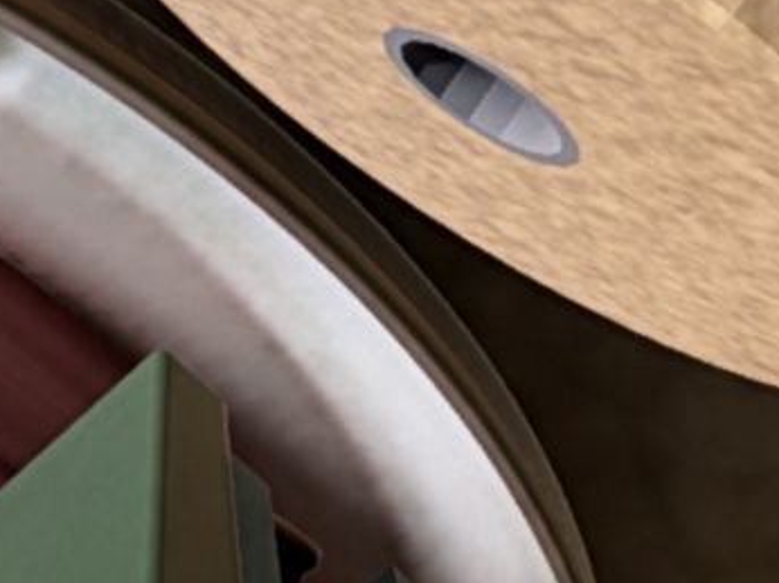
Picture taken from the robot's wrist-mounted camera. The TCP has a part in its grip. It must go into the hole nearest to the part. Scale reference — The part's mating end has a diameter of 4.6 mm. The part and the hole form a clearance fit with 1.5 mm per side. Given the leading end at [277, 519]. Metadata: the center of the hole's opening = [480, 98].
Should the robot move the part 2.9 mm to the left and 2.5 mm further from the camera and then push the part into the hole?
Not yet. Swing the part's rear end 2° nearer to the camera, pivoting on its leading end. Then make that move, and guide it straight in.
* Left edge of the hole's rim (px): [400, 45]
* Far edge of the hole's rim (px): [466, 120]
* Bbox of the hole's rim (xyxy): [401, 40, 561, 155]
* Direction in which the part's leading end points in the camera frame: [0.59, -0.81, 0.03]

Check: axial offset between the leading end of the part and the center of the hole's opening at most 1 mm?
No
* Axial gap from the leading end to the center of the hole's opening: 19.1 mm
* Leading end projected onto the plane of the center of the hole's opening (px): [550, 122]
